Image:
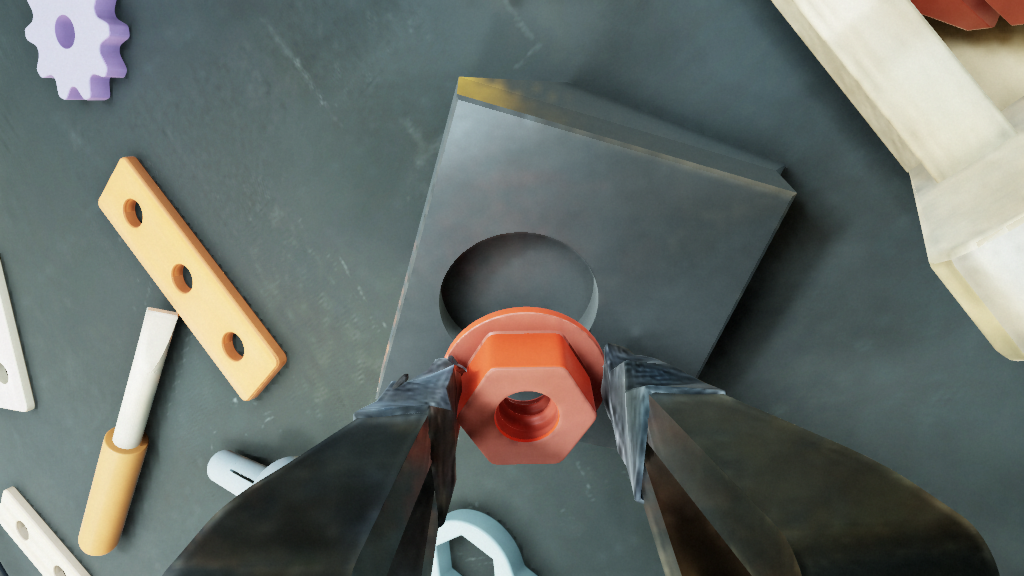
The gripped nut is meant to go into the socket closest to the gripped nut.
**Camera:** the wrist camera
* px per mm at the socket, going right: 4.2
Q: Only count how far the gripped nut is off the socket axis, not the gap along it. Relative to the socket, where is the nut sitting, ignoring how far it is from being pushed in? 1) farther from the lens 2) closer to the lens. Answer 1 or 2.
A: 1
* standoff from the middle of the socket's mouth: 2.45 cm
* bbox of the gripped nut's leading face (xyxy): [441, 305, 606, 438]
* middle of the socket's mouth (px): [518, 304]
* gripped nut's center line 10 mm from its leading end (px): [526, 406]
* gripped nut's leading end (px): [523, 375]
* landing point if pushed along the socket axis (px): [518, 312]
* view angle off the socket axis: 32°
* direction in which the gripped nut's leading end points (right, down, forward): [-0.03, -0.49, 0.87]
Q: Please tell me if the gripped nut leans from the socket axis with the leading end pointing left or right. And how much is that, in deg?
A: 0°
